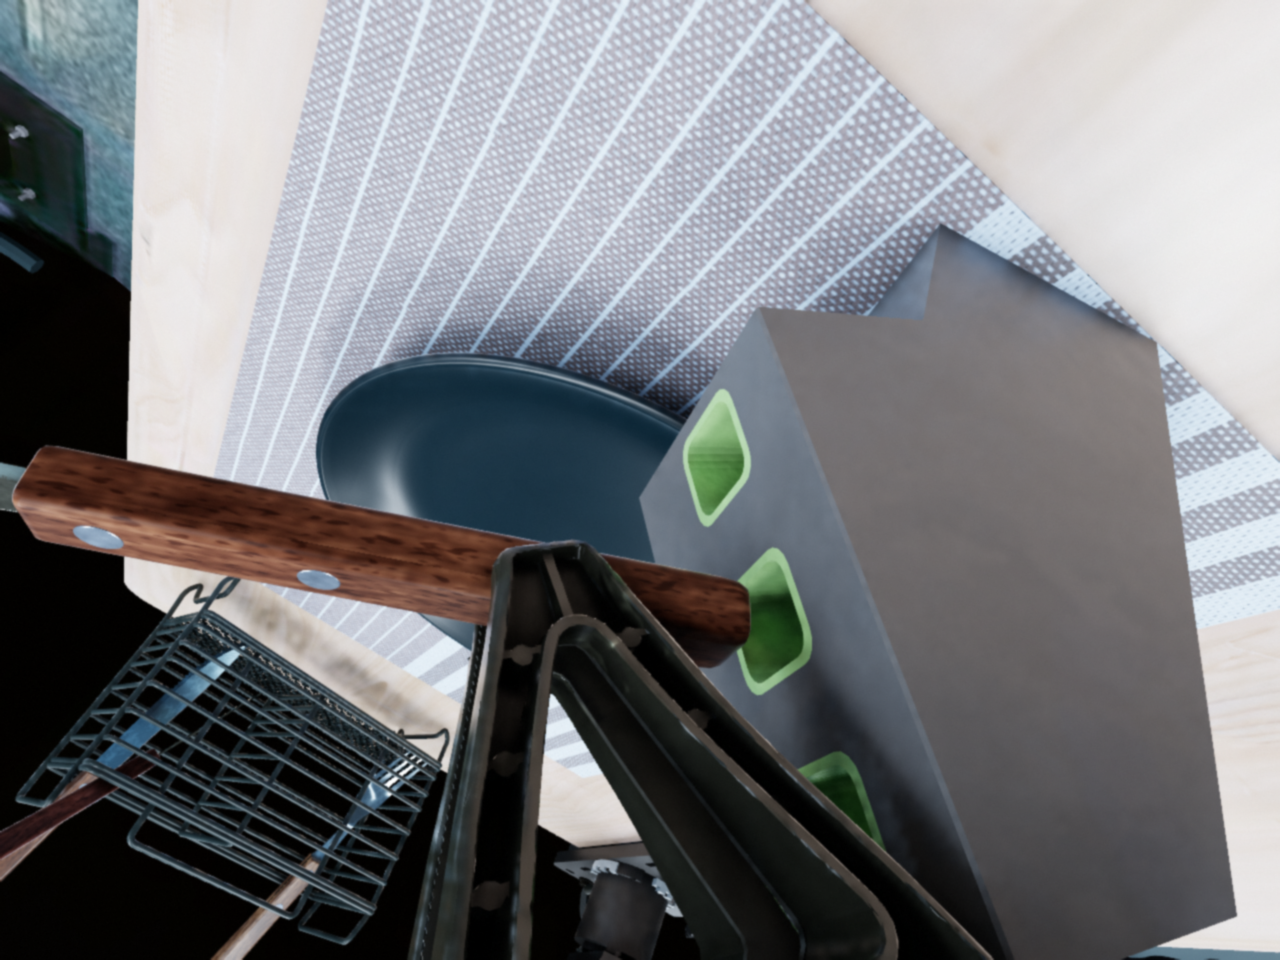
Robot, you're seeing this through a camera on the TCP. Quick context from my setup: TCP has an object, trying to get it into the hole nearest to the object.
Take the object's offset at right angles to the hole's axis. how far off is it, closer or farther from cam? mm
closer, 7 mm
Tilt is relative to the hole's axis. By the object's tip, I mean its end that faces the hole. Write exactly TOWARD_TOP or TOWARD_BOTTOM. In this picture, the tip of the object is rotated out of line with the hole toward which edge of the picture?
TOWARD_BOTTOM
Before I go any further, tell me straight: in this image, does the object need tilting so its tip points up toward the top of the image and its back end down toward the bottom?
Yes
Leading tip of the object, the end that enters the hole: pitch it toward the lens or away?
Away
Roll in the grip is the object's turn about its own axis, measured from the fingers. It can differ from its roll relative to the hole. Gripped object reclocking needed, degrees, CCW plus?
+2.1°
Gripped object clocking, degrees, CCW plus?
-2.1°
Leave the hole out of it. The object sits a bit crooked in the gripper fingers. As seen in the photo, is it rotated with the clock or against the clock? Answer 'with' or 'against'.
with
